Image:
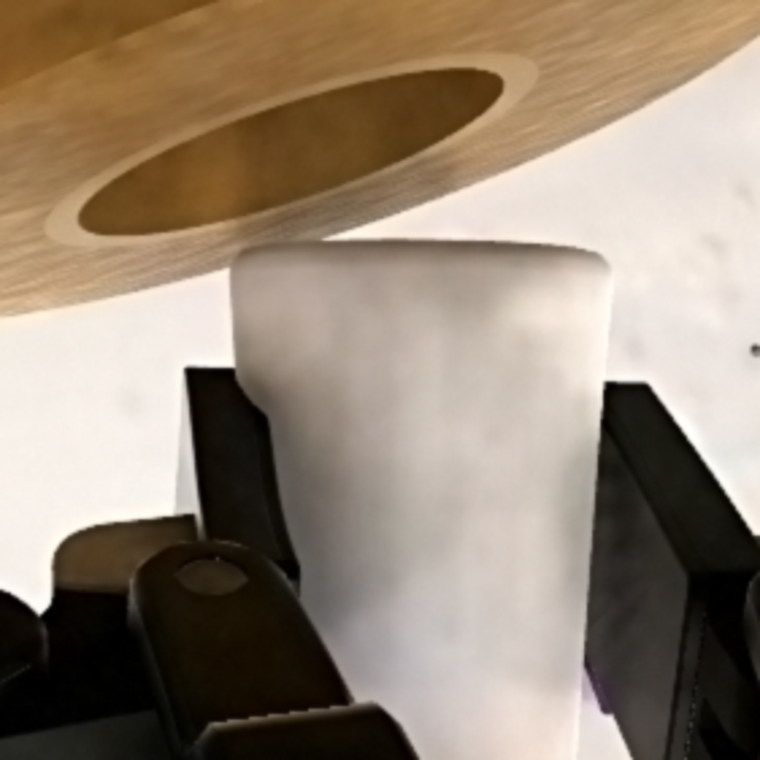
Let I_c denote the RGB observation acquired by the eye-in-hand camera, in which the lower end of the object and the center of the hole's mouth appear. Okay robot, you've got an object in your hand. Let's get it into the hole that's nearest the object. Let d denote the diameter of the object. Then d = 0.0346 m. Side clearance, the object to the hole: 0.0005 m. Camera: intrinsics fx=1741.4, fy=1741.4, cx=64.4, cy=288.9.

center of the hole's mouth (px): (288, 159)
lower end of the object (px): (417, 250)
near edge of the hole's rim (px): (265, 110)
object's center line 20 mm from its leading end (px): (414, 467)
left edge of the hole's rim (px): (82, 228)
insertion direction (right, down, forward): [-0.28, -0.94, 0.18]
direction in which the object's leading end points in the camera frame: [0.02, -1.00, 0.04]
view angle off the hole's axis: 78°
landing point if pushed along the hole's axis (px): (394, 181)
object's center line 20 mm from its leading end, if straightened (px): (487, 458)

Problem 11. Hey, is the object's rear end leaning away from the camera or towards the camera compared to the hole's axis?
away

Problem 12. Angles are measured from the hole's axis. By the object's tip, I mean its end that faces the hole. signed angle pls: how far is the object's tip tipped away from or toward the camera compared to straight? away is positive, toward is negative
-5°

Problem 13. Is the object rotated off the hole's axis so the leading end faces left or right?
right

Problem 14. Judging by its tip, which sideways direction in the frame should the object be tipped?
Left

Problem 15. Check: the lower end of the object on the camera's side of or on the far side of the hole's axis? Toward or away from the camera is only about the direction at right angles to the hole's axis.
far side

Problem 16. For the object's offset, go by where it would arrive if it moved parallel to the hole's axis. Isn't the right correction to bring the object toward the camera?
Yes
